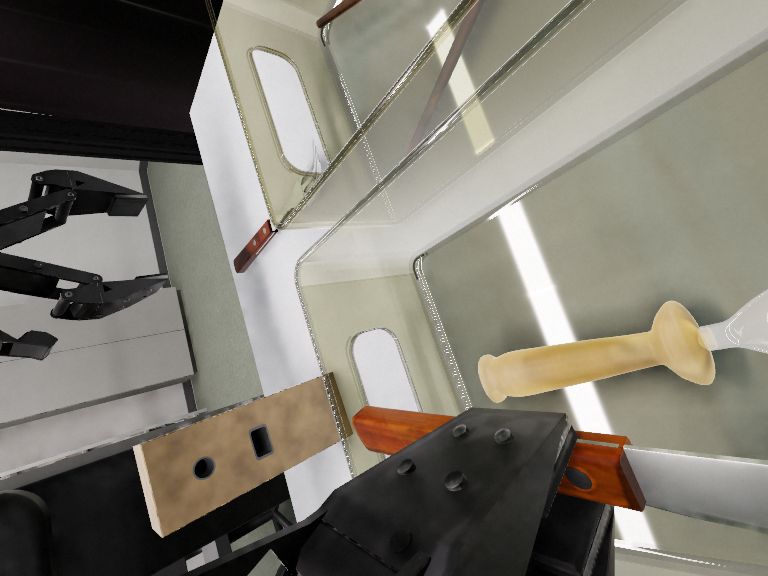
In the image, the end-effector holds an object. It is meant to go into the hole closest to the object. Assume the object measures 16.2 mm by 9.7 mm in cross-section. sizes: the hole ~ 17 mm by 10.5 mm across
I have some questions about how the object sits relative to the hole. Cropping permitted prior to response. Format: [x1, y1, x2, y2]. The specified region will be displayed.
[220, 290, 500, 570]
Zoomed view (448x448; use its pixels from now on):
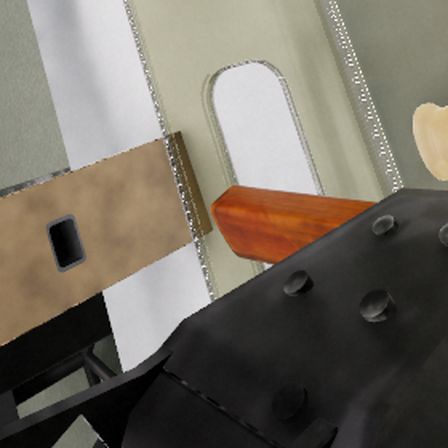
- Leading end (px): (233, 220)
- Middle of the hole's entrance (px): (66, 242)
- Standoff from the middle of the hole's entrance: 124.7 mm
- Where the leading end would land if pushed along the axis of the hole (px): (61, 241)
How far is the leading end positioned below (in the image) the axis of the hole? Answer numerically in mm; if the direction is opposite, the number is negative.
-0.8
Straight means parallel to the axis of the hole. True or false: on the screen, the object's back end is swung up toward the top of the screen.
False
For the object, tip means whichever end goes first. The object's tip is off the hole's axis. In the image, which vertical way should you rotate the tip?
Down
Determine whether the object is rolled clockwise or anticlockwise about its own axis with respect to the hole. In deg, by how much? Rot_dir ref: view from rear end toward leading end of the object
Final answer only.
16 degrees anticlockwise
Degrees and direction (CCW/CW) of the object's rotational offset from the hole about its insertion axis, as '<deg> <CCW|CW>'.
16 CCW
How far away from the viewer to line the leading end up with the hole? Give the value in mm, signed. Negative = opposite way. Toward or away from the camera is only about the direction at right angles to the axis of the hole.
2.0
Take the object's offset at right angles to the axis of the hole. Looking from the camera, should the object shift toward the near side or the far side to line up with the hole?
Far side
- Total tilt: 9 degrees
